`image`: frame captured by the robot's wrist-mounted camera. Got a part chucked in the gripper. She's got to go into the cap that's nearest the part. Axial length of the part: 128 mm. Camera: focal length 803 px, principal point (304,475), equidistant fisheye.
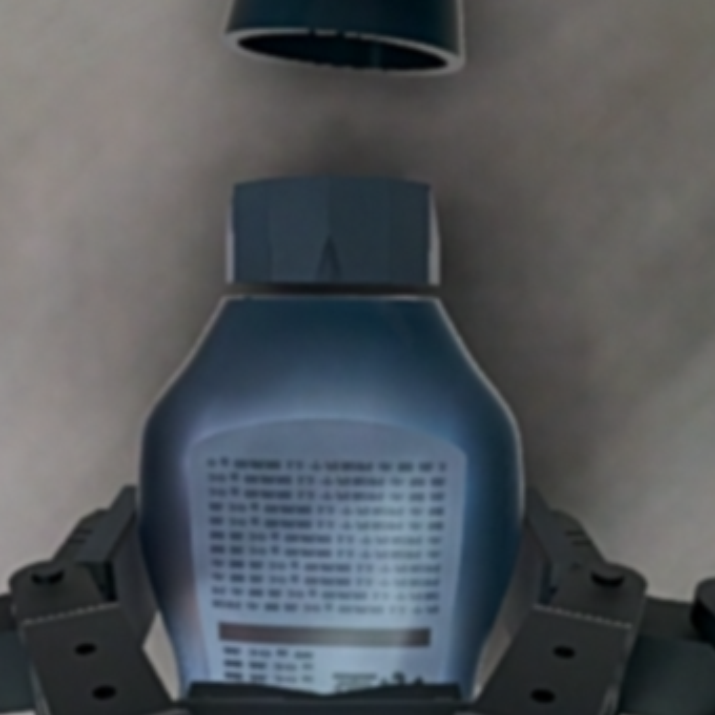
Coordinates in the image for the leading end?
(332,188)
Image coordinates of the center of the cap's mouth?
(342,52)
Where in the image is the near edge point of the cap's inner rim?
(343,34)
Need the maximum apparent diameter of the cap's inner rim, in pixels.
212
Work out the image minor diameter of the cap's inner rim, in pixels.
33
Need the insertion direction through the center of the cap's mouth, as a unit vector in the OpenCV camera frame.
[0.10, -0.93, -0.36]
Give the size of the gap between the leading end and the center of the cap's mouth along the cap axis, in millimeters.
23.1
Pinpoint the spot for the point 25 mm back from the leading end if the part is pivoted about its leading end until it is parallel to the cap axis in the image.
(317,333)
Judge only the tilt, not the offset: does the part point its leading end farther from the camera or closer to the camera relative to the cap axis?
Farther
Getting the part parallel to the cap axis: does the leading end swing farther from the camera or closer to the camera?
Closer
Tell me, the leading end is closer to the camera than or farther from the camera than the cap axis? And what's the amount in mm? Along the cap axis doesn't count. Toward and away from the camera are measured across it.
Unclear from this view: probably between 3.0 mm closer and 7.0 mm farther. A closer look or another angle would help.
